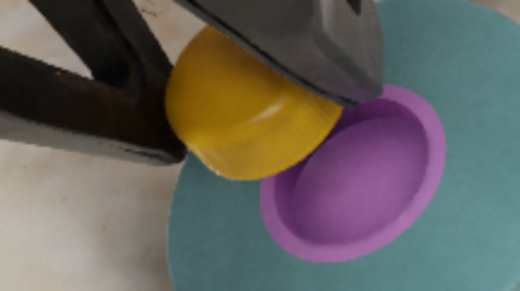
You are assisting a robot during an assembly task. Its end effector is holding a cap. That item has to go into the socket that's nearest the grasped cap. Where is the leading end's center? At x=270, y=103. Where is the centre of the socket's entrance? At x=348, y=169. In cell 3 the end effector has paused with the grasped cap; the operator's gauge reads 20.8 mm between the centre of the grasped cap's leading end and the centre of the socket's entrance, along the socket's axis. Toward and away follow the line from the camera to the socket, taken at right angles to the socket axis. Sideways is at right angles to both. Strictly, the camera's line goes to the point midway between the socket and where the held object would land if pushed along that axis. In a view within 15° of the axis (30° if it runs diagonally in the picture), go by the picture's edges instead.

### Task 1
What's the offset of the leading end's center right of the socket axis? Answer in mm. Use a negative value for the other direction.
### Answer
-2.6

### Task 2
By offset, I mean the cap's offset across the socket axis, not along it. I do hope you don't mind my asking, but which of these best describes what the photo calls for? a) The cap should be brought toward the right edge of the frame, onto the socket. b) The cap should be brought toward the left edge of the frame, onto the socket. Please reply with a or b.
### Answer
a

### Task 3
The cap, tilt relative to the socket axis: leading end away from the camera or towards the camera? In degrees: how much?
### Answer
0°

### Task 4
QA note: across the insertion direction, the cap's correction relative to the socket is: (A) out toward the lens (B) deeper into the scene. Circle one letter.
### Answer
A

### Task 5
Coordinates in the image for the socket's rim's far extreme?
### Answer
x=308, y=124

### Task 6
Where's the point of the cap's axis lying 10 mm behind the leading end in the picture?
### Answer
x=239, y=69

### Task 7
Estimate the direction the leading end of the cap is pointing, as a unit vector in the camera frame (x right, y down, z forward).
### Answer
[0.49, 0.51, 0.71]

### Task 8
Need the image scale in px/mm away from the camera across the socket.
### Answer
4.2
